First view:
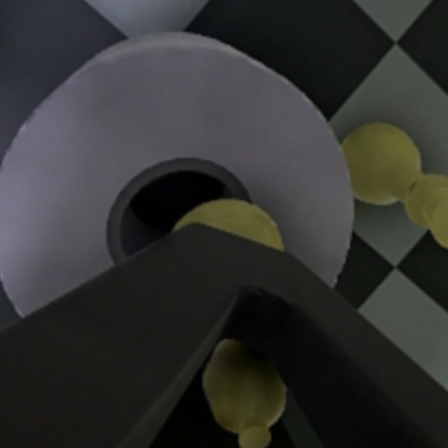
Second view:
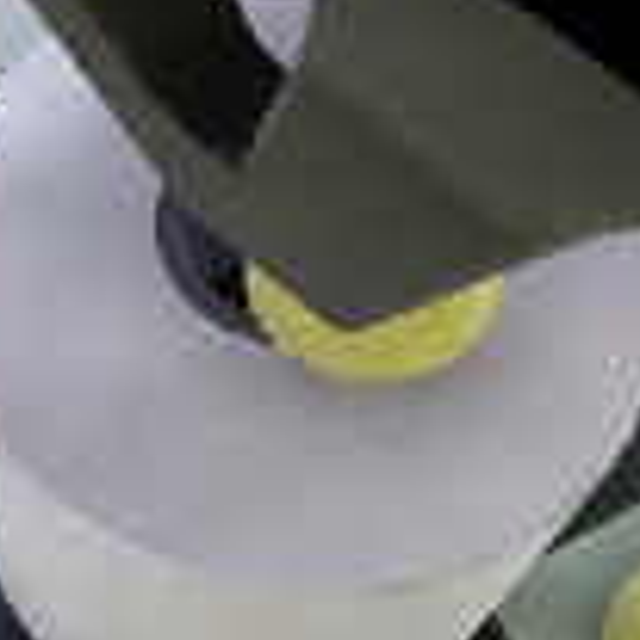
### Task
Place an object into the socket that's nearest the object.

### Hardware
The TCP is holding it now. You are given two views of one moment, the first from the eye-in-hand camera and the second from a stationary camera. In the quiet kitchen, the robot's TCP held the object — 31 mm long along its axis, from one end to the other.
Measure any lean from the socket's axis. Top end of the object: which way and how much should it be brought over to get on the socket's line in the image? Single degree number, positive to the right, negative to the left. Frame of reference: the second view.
5°
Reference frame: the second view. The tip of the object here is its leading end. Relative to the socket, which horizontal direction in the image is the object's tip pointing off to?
Right
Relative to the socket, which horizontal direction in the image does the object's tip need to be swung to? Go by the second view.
Left
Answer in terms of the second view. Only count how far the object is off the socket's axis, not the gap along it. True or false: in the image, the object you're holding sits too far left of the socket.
False
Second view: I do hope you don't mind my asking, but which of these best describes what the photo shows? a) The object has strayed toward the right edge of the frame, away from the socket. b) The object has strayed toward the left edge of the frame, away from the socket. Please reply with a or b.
a
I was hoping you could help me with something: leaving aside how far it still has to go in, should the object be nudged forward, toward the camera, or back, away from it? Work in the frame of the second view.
back
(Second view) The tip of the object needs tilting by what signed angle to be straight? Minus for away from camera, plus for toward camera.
+5°
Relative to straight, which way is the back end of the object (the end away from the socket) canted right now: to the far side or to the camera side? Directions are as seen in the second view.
Camera side
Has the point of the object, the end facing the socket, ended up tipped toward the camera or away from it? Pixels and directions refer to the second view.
Away from it
